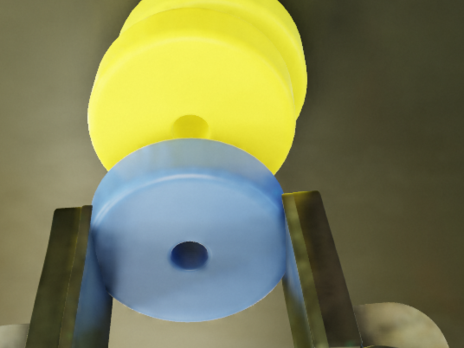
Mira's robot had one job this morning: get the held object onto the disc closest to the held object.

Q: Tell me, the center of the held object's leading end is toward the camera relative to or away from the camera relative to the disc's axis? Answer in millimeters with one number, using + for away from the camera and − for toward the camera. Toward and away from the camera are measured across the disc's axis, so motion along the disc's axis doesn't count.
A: 16.7

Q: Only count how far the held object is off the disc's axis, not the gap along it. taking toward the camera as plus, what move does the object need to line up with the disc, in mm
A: +16.7 mm

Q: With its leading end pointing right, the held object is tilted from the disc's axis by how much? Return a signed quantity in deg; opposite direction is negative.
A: -3

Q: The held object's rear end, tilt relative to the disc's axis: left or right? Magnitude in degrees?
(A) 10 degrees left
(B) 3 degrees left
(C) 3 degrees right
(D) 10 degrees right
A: C

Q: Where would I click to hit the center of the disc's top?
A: (190, 131)

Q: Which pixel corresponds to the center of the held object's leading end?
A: (188, 216)

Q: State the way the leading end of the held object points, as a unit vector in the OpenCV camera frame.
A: [0.00, -0.67, 0.75]

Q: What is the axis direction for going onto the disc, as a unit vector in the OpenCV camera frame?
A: [0.06, -0.67, 0.74]

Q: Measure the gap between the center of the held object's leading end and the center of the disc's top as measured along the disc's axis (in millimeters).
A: 3.0 mm

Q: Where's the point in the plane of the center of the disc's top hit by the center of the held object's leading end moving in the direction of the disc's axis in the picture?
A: (189, 206)

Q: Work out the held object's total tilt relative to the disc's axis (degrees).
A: 3 degrees
